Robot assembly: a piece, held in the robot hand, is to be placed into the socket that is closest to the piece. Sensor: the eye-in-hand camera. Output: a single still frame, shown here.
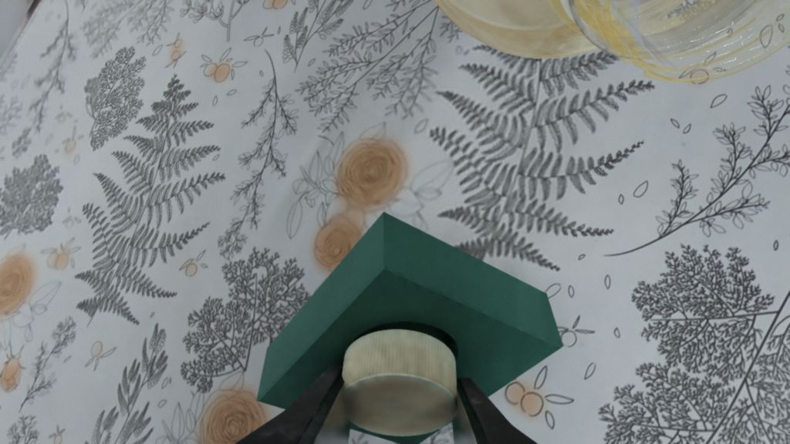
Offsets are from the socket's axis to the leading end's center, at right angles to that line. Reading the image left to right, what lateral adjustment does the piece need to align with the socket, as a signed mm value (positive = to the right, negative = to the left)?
+1.0 mm

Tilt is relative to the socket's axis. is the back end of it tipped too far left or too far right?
left

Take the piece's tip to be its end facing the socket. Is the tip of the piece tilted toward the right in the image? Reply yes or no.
yes

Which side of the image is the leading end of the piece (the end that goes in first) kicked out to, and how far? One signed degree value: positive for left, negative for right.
-4°

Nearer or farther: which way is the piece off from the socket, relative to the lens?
Nearer

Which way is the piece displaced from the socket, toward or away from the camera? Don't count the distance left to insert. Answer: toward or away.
toward

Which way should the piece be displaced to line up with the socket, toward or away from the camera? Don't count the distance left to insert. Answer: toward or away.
away
